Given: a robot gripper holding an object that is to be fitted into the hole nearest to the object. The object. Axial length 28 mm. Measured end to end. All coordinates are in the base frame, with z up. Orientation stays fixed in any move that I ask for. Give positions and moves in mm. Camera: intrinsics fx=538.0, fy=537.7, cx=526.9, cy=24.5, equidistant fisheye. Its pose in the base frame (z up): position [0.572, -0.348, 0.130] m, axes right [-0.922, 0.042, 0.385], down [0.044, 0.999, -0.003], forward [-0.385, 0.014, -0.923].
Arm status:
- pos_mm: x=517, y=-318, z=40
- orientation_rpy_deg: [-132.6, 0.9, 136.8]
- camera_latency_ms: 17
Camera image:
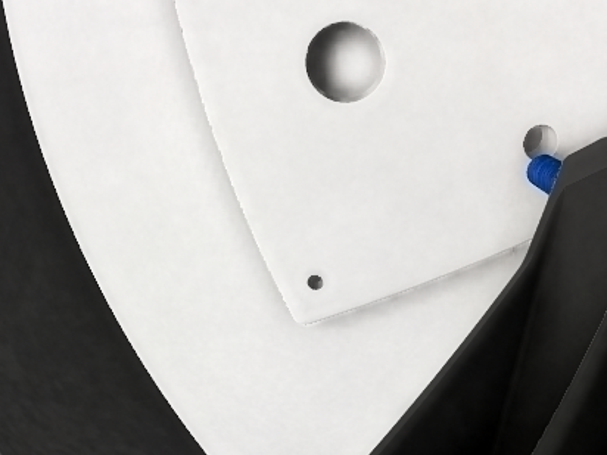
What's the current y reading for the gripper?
-318
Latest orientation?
[-132.6, 0.9, 136.8]
